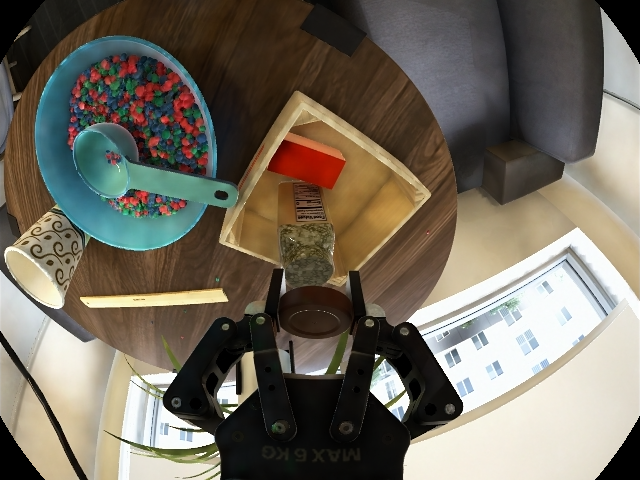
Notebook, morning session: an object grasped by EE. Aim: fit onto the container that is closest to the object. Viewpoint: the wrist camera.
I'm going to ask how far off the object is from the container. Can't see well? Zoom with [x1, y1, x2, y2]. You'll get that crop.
[260, 230, 370, 340]
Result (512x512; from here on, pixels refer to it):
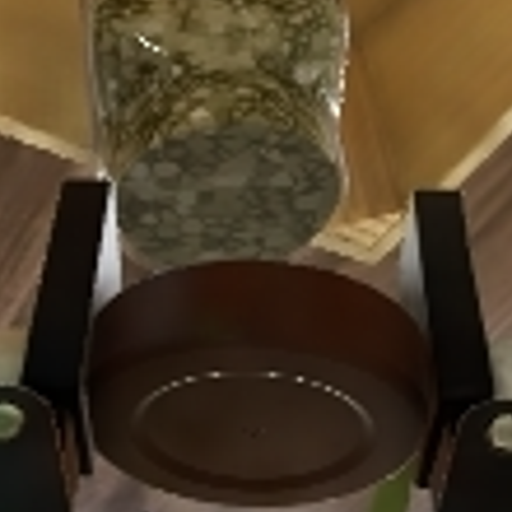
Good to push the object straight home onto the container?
No. Tilt the object's tail end 10° right, pivoting on its leading end. Move the object 1.8 mm farther from the camera. Then slide it straight on.
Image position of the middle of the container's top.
(228, 209)
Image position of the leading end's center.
(256, 360)
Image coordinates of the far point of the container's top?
(239, 284)
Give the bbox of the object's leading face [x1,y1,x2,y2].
[86, 255, 427, 441]
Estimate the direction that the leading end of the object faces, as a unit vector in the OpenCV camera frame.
[0.03, -0.66, 0.75]
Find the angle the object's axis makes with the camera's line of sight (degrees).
57°
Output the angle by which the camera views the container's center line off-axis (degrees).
49°
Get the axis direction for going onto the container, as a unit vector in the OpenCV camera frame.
[-0.14, -0.65, 0.75]
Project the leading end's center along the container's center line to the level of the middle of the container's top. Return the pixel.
(232, 200)
